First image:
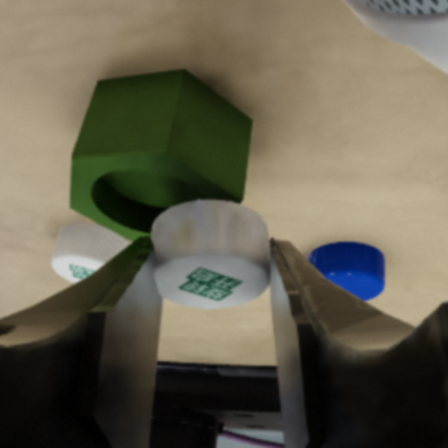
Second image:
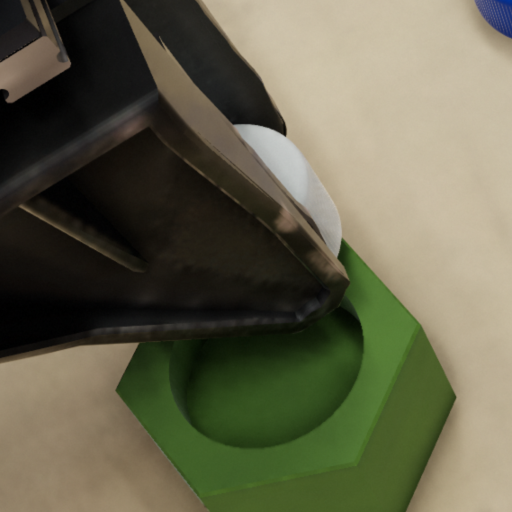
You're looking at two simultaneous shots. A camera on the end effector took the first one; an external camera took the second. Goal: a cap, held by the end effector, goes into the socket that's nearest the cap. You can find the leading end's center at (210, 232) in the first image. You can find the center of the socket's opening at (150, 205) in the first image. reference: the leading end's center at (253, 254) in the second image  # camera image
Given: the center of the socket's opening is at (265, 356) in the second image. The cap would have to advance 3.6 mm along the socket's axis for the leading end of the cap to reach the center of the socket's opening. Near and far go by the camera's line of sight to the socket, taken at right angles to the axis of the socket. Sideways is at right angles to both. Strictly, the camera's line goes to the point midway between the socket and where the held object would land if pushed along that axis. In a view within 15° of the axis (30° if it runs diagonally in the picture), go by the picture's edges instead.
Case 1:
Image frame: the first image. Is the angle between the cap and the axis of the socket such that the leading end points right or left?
Left
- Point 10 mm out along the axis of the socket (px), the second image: (246, 326)
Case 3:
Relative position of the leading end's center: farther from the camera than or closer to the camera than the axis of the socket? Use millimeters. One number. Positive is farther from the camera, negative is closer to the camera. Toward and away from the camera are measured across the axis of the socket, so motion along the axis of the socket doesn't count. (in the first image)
2
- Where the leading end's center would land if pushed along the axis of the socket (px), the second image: (259, 265)
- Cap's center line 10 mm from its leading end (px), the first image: (210, 266)
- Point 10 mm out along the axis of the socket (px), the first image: (142, 239)
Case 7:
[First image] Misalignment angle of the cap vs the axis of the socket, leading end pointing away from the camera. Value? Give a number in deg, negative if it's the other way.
5
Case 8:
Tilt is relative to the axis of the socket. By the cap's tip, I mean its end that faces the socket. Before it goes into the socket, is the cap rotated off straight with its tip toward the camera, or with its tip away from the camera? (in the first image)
It's rotated with its tip away from the camera.
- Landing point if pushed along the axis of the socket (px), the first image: (211, 220)
